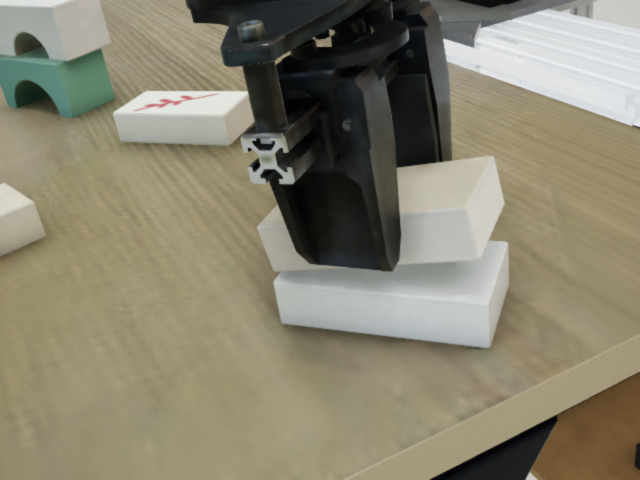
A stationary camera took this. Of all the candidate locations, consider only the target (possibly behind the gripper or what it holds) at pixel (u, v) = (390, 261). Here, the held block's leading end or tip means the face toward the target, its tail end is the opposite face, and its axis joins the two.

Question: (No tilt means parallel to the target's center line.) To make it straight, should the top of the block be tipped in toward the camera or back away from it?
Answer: It should be tipped 4.2 degrees in toward the camera.
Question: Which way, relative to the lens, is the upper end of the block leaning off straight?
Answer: Away from the lens
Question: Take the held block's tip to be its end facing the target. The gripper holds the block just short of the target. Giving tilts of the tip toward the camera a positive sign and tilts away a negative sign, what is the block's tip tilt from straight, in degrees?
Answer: +4.2°
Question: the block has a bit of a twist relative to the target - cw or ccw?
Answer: cw
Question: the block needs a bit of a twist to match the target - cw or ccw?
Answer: ccw
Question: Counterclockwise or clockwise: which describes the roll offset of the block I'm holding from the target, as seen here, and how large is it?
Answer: Clockwise, 2.7°.
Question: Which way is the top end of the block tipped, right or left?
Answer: It's tipped left.
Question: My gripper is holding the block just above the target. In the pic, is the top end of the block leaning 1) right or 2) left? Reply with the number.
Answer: 2
